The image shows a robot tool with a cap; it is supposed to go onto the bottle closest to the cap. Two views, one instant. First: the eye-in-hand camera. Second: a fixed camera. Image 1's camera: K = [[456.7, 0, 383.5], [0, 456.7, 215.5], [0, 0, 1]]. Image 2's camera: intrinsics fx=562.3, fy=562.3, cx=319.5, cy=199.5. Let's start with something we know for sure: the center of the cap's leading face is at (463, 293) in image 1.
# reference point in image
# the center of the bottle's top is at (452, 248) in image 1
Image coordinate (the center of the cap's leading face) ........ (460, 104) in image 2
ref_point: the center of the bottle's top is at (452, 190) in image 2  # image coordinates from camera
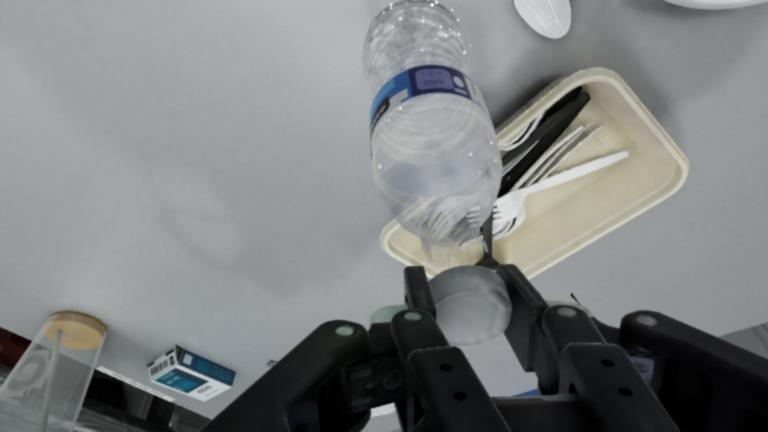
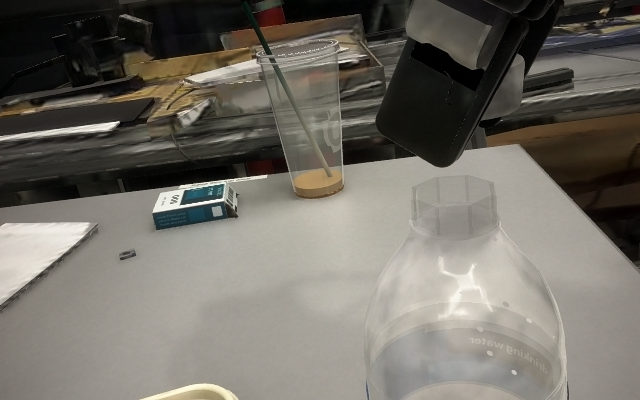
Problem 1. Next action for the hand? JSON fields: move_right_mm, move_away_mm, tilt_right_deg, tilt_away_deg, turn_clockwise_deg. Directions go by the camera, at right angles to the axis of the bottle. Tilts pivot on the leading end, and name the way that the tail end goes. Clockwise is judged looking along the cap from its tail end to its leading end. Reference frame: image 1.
{"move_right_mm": -0.4, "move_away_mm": 3.2, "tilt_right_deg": -1, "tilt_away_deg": 5, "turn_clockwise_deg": 0}
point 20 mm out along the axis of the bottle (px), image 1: (461, 289)
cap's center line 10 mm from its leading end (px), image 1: (468, 316)
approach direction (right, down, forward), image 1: [-0.04, -0.69, 0.72]
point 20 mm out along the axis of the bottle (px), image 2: (448, 121)
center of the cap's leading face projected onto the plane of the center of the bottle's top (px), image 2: (464, 191)
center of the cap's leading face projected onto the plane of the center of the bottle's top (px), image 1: (452, 242)
